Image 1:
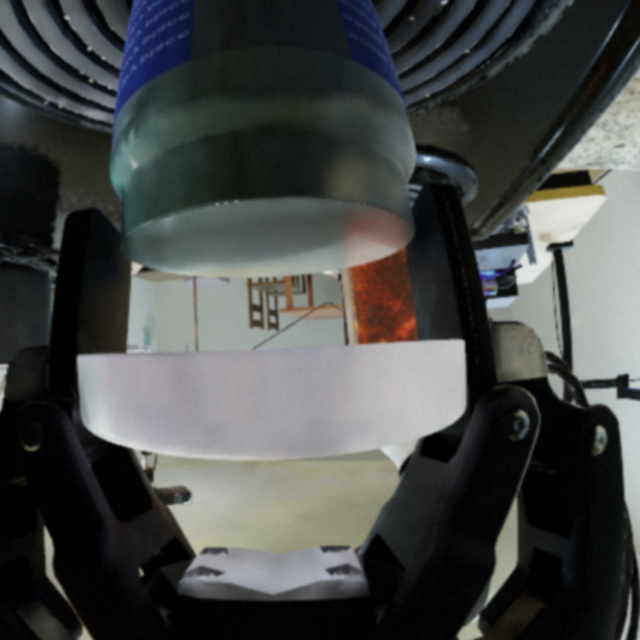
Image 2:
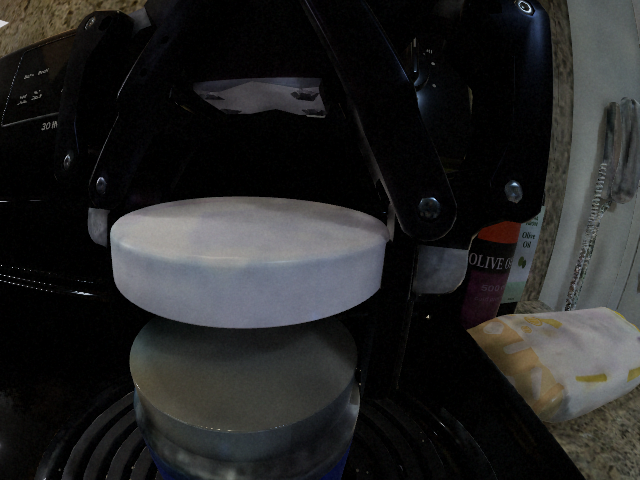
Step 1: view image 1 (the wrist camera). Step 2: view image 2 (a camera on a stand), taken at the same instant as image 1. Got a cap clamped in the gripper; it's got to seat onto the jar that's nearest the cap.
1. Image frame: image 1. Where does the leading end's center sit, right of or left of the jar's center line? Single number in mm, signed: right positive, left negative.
-0.5
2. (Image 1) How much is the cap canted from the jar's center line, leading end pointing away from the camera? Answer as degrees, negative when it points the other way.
+1
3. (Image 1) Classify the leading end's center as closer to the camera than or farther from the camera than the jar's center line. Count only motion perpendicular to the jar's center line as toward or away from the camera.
Closer
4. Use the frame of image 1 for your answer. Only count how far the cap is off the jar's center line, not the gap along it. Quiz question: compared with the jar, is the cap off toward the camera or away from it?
Toward it
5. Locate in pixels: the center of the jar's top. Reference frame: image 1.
[267, 252]
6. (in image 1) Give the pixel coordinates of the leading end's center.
[269, 350]
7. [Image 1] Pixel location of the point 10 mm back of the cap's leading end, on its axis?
[270, 406]
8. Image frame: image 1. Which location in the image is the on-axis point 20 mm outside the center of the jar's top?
[272, 352]
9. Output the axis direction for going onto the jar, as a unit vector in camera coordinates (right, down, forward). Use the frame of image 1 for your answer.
[-0.04, -0.99, 0.11]
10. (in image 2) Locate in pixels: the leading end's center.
[249, 259]
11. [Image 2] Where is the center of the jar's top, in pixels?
[242, 340]
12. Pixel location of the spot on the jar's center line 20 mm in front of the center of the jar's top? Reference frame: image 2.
[239, 268]
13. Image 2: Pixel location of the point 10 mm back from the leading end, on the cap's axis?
[249, 220]
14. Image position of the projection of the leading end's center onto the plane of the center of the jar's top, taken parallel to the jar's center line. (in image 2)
[251, 325]
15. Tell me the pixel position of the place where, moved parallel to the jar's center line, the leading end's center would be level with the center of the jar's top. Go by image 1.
[264, 243]
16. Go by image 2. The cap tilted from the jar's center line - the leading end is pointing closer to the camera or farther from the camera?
Closer
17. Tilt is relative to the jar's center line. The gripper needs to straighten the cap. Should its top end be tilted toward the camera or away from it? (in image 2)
toward
